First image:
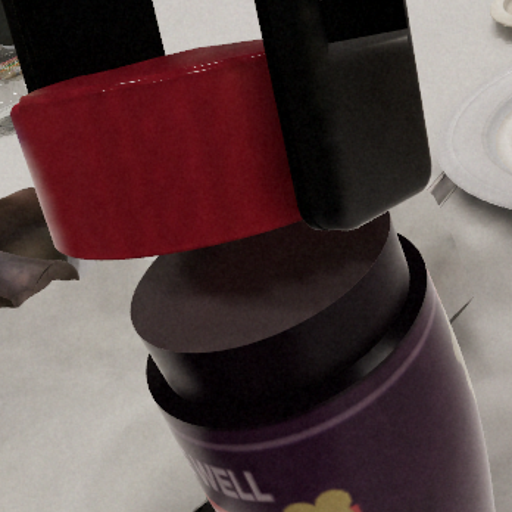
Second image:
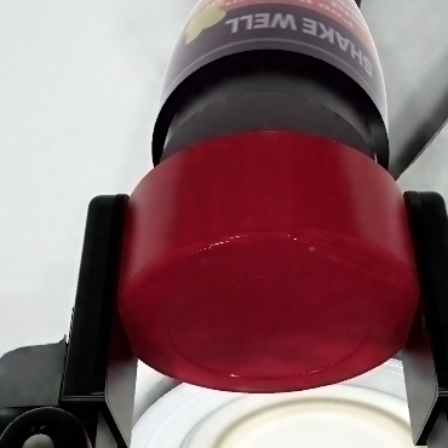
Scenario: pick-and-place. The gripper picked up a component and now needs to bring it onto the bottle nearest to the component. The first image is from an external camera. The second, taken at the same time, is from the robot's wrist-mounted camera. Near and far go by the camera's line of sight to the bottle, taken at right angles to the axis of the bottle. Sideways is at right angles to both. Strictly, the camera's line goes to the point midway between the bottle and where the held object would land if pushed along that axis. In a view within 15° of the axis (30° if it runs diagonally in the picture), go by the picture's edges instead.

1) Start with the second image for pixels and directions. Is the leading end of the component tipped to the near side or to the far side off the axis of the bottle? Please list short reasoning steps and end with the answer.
Leading end at [266, 229]
20 mm back along its center line: [269, 327]
If it were straight, that would be at [261, 306]
The difference has a component of 23.0 px to the far side
At about 4.54 px/mm, that's 23.0 / 4.54 = 5.1 mm
Its back end leans asin(5.1 / 20) = 15° that way, so its leading end points to the near side
So: near side
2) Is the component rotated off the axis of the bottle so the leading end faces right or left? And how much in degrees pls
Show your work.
Leading end at [266, 229]
20 mm back along its center line: [269, 327]
If it were straight, that would be at [261, 306]
The difference has a component of 9.9 px right
At about 6.29 px/mm, that's 9.9 / 6.29 = 1.6 mm
Its back end leans asin(1.6 / 20) = 5° that way, so its leading end points left
So: left, 5°
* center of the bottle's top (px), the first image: [261, 253]
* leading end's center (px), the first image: [235, 194]
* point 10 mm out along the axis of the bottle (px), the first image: [236, 200]
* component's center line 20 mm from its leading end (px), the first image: [200, 61]
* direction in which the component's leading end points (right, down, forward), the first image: [0.18, 0.95, 0.25]
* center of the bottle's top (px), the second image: [268, 192]
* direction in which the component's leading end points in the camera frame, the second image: [-0.03, -0.79, 0.61]
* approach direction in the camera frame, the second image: [0.03, -0.61, 0.79]
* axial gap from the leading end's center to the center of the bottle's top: 11.0 mm
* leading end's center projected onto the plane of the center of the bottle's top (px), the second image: [268, 193]
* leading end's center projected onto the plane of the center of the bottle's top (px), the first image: [262, 252]
